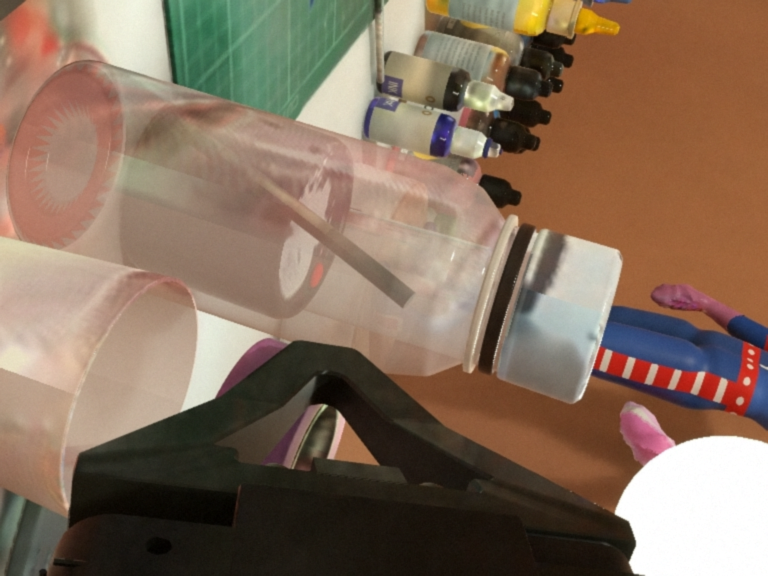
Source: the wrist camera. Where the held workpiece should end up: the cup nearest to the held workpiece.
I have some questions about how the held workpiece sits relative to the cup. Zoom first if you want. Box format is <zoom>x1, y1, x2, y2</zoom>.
<zoom>20, 186, 410, 576</zoom>
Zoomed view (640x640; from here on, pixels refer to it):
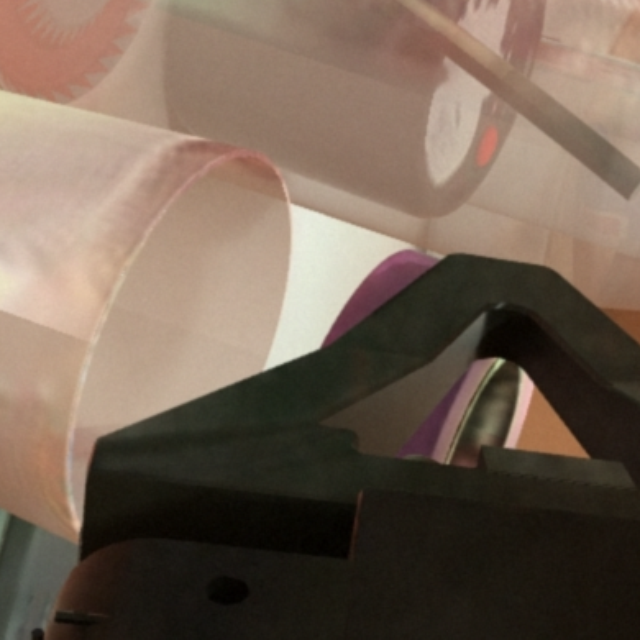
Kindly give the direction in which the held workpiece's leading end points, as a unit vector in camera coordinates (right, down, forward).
[-0.93, -0.31, 0.21]
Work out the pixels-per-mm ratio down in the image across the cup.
7.8
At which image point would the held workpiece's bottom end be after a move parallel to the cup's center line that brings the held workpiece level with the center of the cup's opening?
(185,349)
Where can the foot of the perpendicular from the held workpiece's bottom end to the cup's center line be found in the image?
(359,409)
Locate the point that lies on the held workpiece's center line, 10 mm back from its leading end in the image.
(425,435)
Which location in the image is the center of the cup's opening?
(192,351)
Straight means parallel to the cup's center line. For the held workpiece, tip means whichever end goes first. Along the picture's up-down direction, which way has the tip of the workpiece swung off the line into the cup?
Upward
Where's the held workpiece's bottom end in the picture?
(353,408)
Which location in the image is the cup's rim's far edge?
(260,375)
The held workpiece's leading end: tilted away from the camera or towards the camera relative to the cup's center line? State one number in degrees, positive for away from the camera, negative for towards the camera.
1
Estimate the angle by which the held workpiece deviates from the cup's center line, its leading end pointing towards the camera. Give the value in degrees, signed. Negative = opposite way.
-1
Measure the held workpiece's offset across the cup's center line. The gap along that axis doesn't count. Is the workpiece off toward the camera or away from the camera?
toward the camera
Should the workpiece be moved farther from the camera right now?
Yes
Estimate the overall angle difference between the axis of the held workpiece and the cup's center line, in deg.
2
